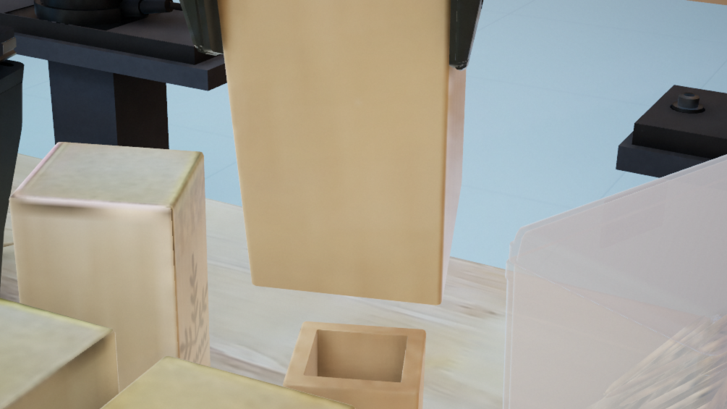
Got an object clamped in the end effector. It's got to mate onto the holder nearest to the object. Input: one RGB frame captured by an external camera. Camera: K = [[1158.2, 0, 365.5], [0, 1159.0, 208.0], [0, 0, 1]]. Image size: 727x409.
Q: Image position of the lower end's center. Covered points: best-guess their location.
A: [361, 231]
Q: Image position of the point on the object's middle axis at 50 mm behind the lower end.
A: [354, 48]
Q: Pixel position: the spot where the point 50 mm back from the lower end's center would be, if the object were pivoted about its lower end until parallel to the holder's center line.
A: [366, 17]
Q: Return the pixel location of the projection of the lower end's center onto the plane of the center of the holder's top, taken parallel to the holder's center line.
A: [358, 350]
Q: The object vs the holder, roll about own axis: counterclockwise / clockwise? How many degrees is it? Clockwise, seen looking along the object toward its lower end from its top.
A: Clockwise, 3.6°
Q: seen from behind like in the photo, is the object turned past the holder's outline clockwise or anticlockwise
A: clockwise
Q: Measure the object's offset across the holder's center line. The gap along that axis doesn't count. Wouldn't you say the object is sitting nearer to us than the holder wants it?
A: No
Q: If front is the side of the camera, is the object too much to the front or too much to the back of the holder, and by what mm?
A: Too much to the back, 1.9 mm.
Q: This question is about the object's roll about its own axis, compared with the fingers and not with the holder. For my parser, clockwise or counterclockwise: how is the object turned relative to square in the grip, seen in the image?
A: clockwise
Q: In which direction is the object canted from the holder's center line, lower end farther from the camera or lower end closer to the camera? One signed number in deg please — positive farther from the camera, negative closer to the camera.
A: 18.4
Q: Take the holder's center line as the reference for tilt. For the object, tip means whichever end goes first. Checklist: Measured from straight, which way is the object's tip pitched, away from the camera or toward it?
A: The tip is pitched 18.4° away from the camera.
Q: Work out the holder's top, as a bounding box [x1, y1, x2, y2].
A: [281, 319, 427, 393]
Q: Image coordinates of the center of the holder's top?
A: [357, 354]
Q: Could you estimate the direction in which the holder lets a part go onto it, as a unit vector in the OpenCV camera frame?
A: [-0.02, 0.92, 0.39]
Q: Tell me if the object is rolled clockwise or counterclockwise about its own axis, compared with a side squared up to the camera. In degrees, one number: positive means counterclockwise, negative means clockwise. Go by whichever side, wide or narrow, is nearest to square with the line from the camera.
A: -11.1
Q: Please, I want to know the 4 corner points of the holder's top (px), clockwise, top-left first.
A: [301, 319], [427, 327], [419, 393], [281, 383]
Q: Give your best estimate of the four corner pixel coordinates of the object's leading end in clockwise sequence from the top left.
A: [291, 165], [462, 180], [441, 307], [249, 287]
